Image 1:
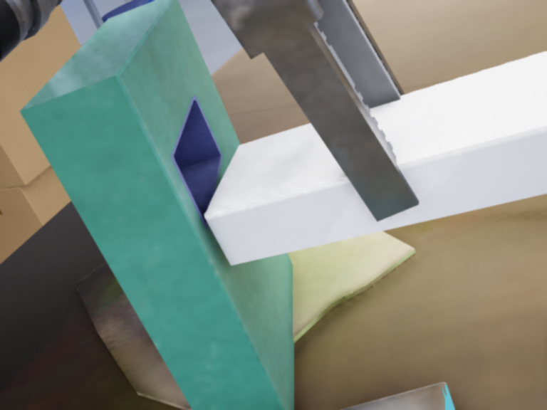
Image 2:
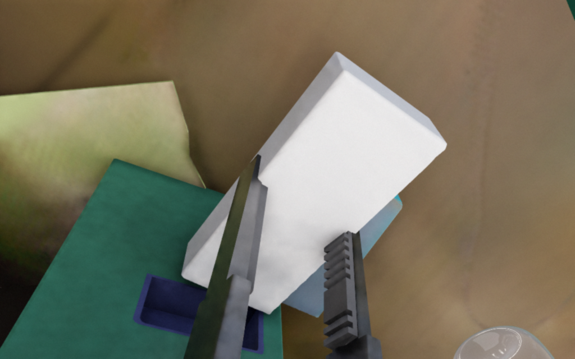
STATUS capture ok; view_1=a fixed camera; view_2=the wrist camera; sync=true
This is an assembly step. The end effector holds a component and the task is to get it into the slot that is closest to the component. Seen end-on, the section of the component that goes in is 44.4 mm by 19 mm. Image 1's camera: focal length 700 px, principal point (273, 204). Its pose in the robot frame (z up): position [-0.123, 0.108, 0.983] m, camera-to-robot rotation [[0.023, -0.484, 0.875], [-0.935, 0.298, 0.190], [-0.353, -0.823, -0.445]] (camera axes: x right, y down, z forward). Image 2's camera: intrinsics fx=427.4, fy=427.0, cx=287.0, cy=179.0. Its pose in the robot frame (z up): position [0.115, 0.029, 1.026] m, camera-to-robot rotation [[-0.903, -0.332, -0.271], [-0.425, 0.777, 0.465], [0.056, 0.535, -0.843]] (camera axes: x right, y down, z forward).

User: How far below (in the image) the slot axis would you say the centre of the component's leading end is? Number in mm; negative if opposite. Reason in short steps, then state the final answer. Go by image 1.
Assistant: Leading end at (233, 201), slot at (199, 156)
Gap along the axis ≈ 5.7 mm
Pushed straight in, it lands at (216, 206)
Its miss has a component of 53.0 px down in the image
Scale that way ≈ 3.13 px/mm
Offset = 53.0 / 3.13 = 16.9 mm
=> +16.9
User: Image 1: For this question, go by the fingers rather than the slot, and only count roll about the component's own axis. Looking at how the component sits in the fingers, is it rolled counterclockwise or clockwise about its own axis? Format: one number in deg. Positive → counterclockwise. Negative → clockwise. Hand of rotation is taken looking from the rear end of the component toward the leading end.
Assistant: +1
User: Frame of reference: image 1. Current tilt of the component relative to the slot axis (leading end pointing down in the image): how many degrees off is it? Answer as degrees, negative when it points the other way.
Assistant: -2
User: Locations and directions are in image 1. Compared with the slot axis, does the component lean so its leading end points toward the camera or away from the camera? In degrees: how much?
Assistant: away, 10°
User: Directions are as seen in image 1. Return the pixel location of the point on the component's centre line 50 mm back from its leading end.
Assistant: (383, 159)
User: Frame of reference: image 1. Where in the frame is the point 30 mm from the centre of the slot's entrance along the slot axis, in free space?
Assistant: (288, 126)
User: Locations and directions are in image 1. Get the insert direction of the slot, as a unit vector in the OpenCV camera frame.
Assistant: [-0.94, 0.30, 0.19]
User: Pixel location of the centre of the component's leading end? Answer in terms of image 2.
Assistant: (227, 281)
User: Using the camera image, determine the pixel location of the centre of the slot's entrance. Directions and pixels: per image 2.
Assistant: (204, 313)
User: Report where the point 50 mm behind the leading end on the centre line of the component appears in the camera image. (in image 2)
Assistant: (294, 206)
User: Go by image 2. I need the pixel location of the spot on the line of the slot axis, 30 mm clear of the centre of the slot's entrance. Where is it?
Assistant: (230, 263)
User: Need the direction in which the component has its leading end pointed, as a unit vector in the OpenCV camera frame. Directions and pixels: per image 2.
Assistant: [-0.58, 0.68, 0.44]
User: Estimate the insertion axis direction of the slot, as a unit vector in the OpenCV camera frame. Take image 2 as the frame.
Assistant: [-0.43, 0.78, 0.46]
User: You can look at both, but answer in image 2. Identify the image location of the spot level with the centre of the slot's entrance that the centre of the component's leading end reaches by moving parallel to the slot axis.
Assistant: (223, 289)
